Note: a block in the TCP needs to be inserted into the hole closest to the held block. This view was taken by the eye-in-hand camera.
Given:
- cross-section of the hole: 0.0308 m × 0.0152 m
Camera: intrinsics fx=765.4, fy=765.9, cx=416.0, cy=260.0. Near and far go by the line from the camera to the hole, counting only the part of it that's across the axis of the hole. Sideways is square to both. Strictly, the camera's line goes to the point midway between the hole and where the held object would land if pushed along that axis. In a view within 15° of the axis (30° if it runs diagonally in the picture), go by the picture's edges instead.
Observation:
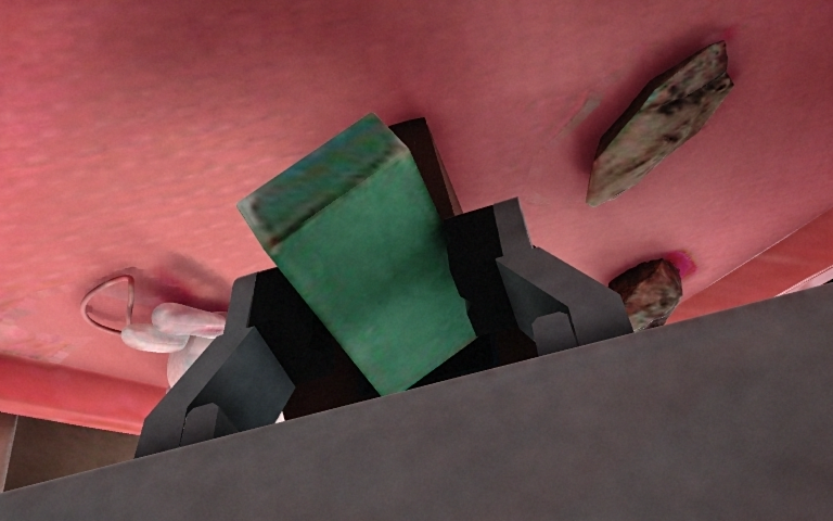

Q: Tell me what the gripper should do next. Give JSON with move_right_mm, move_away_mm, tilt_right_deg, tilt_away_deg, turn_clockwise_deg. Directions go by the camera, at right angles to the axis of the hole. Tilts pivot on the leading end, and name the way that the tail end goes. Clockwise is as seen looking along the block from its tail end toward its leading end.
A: {"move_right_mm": -0.3, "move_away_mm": 0.1, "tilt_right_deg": 0, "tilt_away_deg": 0, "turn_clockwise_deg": 27}
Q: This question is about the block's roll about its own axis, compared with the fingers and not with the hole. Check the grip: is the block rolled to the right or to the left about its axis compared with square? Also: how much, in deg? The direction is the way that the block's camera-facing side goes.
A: Right, 25 degrees
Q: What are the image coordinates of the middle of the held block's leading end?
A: [424, 346]
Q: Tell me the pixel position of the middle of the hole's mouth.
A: [424, 349]
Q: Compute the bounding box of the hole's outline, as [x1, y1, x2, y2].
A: [360, 306, 494, 392]
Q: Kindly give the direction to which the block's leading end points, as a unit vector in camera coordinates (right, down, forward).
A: [0.29, 0.55, 0.79]
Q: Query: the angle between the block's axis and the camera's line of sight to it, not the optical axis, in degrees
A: 32 degrees
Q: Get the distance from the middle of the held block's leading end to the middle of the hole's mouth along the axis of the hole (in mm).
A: 1.1 mm
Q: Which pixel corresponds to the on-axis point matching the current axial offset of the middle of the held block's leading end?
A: [423, 347]
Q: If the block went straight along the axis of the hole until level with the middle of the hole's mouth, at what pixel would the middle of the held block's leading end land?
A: [426, 349]
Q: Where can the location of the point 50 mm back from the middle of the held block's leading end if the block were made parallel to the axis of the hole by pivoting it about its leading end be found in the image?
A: [346, 219]
